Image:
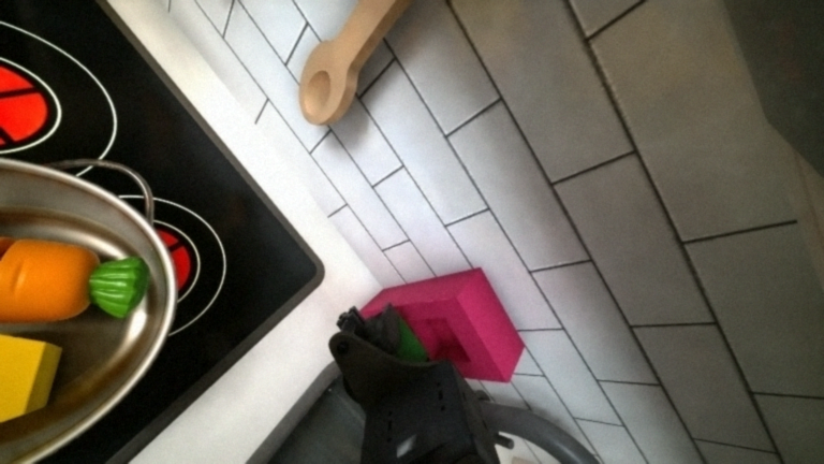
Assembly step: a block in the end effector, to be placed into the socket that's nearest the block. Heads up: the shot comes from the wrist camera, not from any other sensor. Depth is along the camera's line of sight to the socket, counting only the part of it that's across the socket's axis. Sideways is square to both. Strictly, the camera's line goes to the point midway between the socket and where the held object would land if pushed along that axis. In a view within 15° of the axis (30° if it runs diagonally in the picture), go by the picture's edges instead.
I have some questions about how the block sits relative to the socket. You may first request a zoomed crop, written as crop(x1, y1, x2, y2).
crop(360, 220, 560, 420)
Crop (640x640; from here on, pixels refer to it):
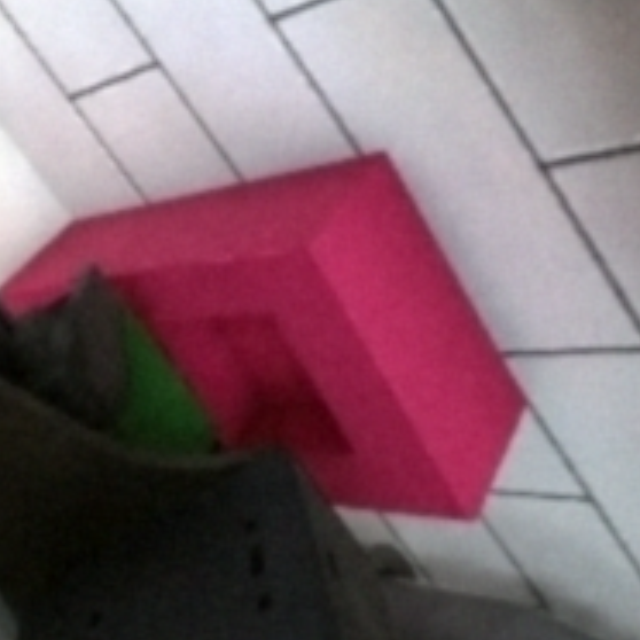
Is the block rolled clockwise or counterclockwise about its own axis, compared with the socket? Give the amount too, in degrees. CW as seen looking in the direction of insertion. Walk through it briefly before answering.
Across its leading end, its midline runs from (55, 320) to (151, 443)
Matched to the socket, that would run from (56, 320) to (150, 443)
So it's rolled about 1° counterclockwise
Answer: 1° counterclockwise
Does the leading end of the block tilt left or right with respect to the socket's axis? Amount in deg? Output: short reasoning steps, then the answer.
Leading end at (104, 383)
10 mm back along its center line: (85, 419)
If it were straight, that would be at (74, 416)
The difference has a component of 10.1 px right
At about 4.88 px/mm, that's 10.1 / 4.88 = 2.1 mm
Its rear end leans asin(2.1 / 10) = 12° that way, so its leading end points left
Answer: 12° left
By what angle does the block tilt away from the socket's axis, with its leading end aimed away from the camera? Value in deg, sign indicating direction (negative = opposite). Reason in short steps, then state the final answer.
If it were straight, the block would be seen about 63° from end-on
It's seen about 52° from end-on
Its rear end leans 63 - 52 = 11° towards the camera, so its leading end points away from the camera
Answer: 11
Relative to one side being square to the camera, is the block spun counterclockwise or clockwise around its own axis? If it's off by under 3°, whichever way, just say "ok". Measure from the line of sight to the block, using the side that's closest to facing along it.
clockwise
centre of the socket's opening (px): (248, 384)
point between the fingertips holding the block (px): (125, 390)
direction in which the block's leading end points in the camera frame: [0.34, -0.44, 0.83]
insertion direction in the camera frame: [0.57, -0.45, 0.69]
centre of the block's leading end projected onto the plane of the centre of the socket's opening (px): (164, 314)
